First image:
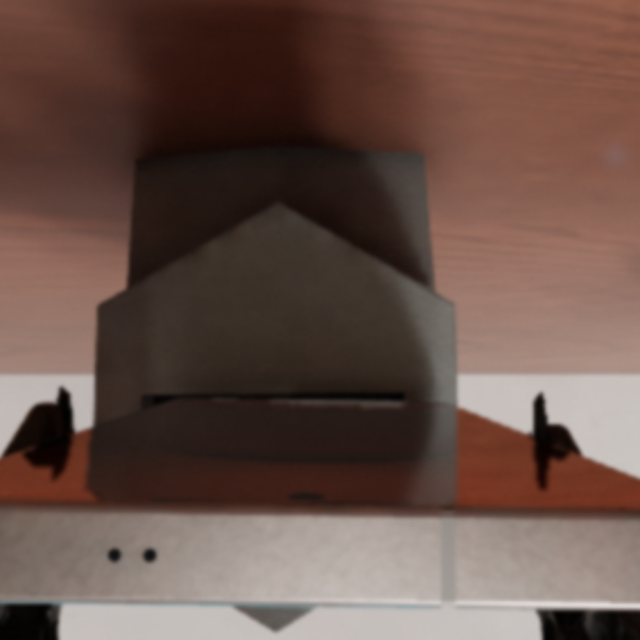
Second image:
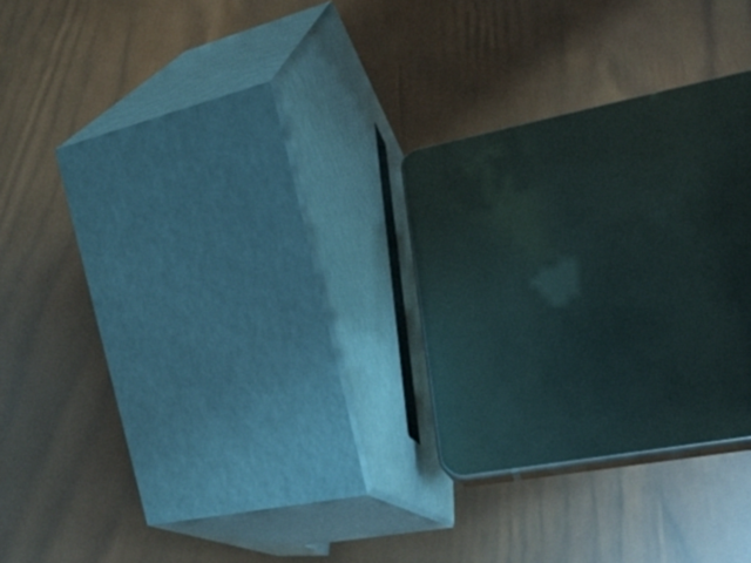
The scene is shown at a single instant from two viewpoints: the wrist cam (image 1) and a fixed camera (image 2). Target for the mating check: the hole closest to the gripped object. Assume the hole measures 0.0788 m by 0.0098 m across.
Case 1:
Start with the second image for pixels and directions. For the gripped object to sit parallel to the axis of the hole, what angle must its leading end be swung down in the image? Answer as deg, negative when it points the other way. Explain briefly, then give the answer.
Leading end at [419, 302]
50 mm back along its center line: [661, 256]
If it were straight, that would be at [663, 250]
The difference has a component of 6.1 px down in the image
At about 5.01 px/mm, that's 6.1 / 5.01 = 1.2 mm
Its back end leans asin(1.2 / 50) = 1° that way, so its leading end points up in the image
Answer: 1
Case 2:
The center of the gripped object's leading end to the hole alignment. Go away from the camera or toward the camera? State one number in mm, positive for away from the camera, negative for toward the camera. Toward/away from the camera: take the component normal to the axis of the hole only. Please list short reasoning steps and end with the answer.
Leading end at [419, 302], hole at [395, 267]
Gap along the axis ≈ 4.7 mm
Pushed straight in, it lands at [399, 306]
Its miss has a component of 4.8 px toward the camera
Scale that way ≈ 0.93 px/mm
Offset = 4.8 / 0.93 = 5.2 mm
Answer: 5.2
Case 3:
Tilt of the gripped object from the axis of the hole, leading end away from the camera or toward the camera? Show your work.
Leading end at [419, 302]
50 mm back along its center line: [661, 256]
If it were straight, that would be at [663, 250]
The difference has a component of 2.8 px away from the camera
At about 1.06 px/mm, that's 2.8 / 1.06 = 2.6 mm
Its back end leans asin(2.6 / 50) = 3° that way, so its leading end points toward the camera
Answer: toward
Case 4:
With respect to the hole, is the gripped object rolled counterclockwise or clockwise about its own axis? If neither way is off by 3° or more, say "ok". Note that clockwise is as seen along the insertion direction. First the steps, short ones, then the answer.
Across its leading end, its midline runs from [402, 166] to [442, 479]
Matched to the hole, that would run from [401, 164] to [443, 479]
So it's rolled about 1° clockwise
Answer: ok
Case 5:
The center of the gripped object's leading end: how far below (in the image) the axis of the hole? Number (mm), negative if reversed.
8.8
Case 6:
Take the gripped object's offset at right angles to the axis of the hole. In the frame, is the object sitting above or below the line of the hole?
Below
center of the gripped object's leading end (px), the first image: [311, 414]
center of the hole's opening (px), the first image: [276, 411]
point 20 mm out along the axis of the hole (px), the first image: [273, 421]
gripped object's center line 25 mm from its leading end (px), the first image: [311, 422]
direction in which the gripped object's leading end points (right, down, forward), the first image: [-0.02, 0.18, 0.98]
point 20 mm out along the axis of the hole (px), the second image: [482, 247]
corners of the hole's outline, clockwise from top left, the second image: [374, 120], [385, 144], [420, 445], [408, 436]
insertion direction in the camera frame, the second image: [-0.95, 0.21, 0.24]
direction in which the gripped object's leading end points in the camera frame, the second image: [-0.96, 0.19, 0.19]
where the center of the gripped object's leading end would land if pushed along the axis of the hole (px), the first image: [311, 412]
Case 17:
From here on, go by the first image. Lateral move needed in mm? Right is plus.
-10.2 mm
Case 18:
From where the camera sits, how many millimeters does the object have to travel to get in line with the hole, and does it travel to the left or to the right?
10.2 mm, to the left
